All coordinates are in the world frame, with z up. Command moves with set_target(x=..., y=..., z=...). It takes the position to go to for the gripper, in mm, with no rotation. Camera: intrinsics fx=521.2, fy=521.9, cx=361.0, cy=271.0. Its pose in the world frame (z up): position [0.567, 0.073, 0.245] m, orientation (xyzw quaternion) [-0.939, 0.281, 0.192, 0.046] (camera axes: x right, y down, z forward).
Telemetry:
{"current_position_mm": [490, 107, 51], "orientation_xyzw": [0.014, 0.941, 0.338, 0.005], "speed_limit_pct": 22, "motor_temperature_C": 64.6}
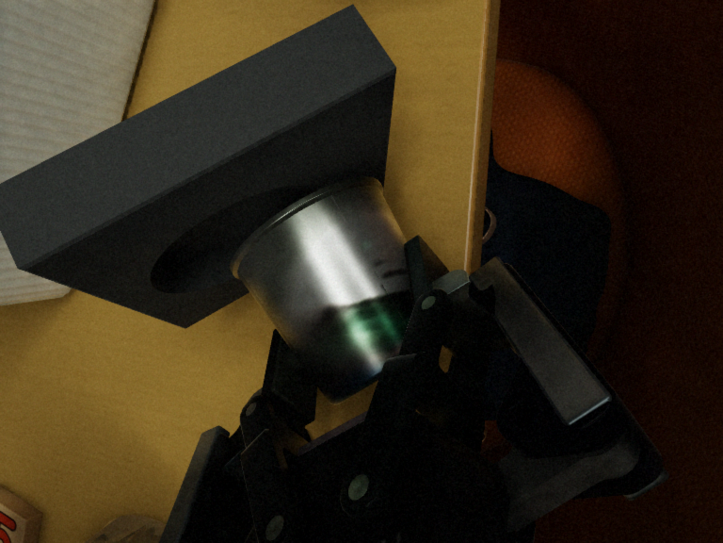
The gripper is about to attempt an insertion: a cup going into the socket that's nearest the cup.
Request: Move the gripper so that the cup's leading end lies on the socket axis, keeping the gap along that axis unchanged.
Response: set_target(x=475, y=107, z=75)
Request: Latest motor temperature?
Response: 64.6 C
